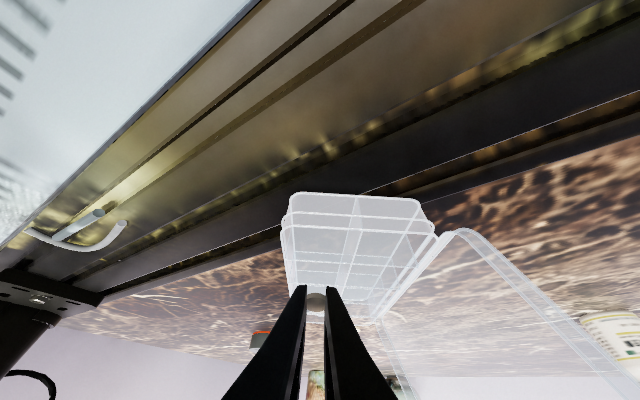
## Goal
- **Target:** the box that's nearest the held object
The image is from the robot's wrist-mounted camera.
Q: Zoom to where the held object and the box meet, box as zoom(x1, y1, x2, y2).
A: zoom(260, 230, 370, 340)
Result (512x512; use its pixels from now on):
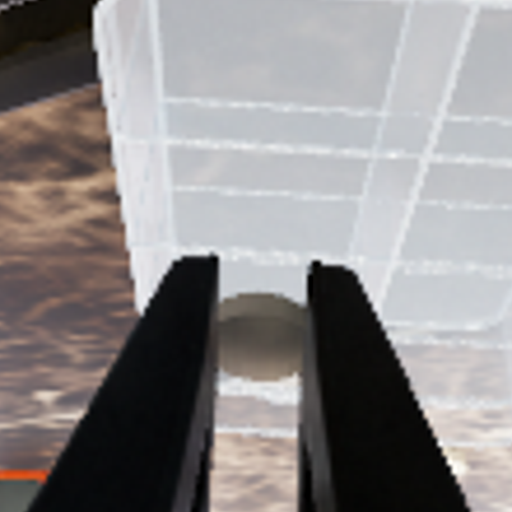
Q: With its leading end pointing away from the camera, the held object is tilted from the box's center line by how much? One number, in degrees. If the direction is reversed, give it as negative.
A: +12
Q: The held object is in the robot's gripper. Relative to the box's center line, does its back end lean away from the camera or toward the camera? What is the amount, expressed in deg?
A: Toward, 12°
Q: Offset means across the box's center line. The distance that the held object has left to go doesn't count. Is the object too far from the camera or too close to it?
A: Too close to the camera, by 16.6 mm.
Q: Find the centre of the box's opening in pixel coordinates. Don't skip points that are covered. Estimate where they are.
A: (258, 294)
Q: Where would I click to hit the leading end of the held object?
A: (262, 315)
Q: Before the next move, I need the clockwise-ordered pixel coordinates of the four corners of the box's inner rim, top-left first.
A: (135, 246), (388, 262), (365, 336), (146, 322)
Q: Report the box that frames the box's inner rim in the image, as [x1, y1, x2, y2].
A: [135, 246, 388, 336]
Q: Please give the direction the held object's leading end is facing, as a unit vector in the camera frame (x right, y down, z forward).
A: [0.05, -0.51, 0.86]
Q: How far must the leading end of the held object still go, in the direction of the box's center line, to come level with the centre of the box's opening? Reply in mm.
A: 8.5 mm
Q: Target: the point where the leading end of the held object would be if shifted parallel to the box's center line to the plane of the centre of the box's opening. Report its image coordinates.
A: (266, 237)
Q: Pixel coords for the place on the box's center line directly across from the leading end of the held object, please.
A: (254, 368)
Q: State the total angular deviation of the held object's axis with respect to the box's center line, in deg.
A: 12°
